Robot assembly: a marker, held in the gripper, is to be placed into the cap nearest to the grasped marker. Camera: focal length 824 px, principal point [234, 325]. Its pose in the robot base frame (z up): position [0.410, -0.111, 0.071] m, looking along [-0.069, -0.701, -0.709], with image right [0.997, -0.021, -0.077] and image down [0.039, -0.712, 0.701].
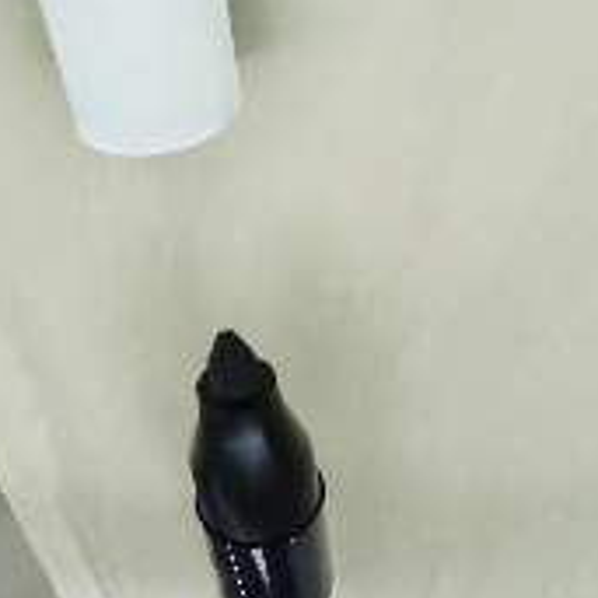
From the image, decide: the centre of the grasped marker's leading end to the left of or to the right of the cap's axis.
right
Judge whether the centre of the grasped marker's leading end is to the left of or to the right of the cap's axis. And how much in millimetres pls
2 mm right
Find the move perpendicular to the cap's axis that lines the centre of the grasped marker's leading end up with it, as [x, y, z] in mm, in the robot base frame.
[-4.0, -0.5, -9.2]
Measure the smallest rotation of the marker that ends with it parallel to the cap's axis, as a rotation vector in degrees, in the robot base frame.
[5, 1, -1]
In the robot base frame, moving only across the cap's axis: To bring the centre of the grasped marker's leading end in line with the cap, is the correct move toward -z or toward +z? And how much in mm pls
9 mm -z
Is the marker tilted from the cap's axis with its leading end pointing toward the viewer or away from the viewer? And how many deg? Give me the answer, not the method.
5° away
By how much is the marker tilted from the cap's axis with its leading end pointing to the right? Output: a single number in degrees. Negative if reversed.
0
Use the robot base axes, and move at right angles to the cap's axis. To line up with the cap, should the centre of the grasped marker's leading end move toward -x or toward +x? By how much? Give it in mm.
4 mm -x
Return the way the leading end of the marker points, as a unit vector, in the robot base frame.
[-0.14, 0.99, -0.08]
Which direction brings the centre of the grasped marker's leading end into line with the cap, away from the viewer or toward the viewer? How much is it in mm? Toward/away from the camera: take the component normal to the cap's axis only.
10 mm away
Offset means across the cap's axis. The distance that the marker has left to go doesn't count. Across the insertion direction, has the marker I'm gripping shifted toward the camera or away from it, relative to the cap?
It has shifted toward the camera.
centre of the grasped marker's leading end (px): [225, 332]
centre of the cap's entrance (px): [158, 109]
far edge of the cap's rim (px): [151, 73]
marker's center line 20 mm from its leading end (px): [254, 472]
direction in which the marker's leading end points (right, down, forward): [-0.15, -0.77, -0.62]
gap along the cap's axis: 18 mm
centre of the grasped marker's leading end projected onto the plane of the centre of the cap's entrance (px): [192, 165]
